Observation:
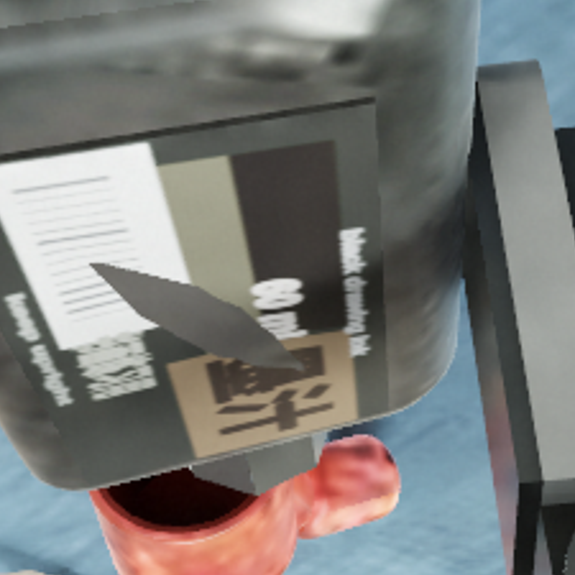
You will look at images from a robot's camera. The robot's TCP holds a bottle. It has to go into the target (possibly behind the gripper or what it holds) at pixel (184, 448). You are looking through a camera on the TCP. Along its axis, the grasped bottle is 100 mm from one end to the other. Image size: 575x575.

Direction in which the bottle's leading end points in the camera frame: [0.10, 0.46, 0.88]
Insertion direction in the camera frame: [0.10, 0.61, 0.79]
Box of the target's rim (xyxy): [98, 374, 272, 528]
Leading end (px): (252, 415)
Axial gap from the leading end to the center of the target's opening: 5.0 mm
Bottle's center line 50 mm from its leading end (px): (200, 211)
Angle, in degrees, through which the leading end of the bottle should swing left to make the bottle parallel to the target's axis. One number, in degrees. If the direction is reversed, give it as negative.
2
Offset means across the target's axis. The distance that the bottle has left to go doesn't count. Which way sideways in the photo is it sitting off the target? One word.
right
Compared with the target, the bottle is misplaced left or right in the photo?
Right
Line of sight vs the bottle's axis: 22 deg
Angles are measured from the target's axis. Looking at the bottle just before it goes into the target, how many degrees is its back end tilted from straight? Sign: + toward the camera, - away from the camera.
+10°
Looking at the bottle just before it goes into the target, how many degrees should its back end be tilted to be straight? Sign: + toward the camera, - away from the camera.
-10°
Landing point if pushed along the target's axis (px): (256, 436)
